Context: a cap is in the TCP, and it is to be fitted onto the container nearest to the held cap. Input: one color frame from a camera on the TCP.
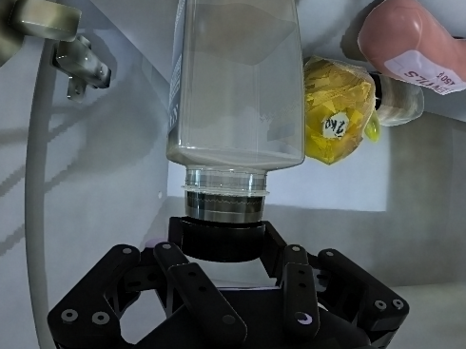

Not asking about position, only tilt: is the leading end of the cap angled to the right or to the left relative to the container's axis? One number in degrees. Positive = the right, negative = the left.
0

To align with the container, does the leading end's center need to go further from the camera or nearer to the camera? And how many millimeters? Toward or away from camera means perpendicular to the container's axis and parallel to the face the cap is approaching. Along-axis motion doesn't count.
Hard to tell from this view: probably between 14.0 mm nearer and 4.0 mm further. I'd look again from closer, or from another side.

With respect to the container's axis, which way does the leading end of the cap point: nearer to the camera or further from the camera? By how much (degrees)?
Further, 1 degree
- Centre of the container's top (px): [223, 216]
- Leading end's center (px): [222, 220]
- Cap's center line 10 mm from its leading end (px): [220, 236]
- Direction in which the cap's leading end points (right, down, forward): [0.06, -1.00, -0.01]
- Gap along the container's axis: 3.1 mm
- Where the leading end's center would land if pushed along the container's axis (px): [222, 216]
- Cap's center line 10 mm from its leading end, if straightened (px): [220, 236]
